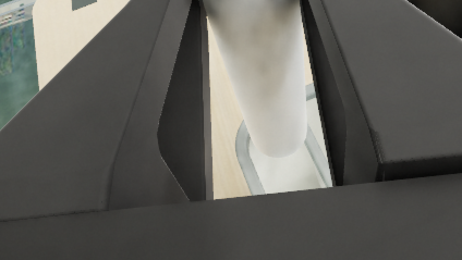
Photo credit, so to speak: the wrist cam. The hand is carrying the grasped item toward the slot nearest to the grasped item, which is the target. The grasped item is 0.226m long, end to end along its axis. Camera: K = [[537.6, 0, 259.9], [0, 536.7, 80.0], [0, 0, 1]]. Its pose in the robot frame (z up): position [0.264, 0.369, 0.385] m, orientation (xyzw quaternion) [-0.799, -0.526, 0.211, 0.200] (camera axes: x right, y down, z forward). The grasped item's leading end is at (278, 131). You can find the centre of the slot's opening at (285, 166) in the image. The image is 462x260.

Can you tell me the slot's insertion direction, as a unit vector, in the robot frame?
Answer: [0.00, 0.00, -1.00]
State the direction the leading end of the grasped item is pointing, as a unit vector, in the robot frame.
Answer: [-0.18, 0.03, -0.98]
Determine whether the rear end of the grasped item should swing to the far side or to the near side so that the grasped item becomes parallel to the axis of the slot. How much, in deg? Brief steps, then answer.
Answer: If it were straight, the grasped item would be seen about 28° from end-on
It's seen about 17° from end-on
Its rear end leans 28 - 17 = 11° to the near side, so its leading end points to the far side
=> far side, 11°
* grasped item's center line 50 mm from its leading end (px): (270, 89)
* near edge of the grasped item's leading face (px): (284, 158)
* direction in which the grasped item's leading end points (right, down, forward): [0.09, 0.38, 0.92]
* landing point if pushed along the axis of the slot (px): (285, 165)
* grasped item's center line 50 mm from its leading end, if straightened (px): (264, 67)
